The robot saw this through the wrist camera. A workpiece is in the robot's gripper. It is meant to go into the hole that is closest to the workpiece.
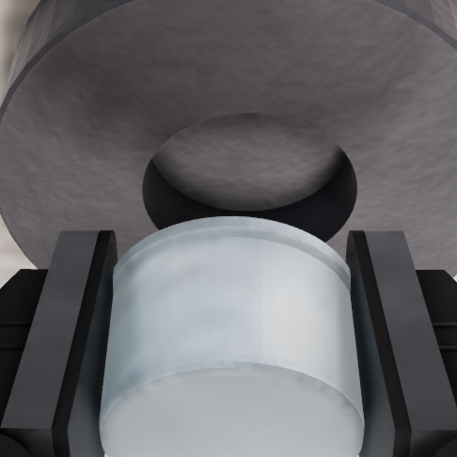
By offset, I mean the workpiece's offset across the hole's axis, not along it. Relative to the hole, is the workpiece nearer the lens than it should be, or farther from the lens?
Nearer
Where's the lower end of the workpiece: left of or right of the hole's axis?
left
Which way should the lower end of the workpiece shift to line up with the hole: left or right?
right
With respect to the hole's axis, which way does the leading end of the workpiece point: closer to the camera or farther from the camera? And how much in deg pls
0 degrees
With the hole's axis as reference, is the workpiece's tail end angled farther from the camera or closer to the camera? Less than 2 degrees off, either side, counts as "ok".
ok
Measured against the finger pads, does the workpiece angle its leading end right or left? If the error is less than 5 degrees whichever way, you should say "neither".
neither
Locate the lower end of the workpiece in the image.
x=231, y=300
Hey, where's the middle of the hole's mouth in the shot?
x=249, y=194
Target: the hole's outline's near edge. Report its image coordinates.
x=249, y=112
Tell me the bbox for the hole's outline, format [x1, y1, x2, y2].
[142, 112, 356, 264]
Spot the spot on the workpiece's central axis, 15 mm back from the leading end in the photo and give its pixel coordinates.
x=231, y=396
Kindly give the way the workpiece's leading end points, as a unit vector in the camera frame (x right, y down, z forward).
[0.02, -0.65, 0.76]
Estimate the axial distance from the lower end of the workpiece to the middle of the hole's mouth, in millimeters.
27.5
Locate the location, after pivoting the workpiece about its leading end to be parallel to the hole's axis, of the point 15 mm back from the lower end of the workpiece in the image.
x=231, y=396
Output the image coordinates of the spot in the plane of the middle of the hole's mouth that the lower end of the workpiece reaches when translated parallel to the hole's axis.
x=231, y=161
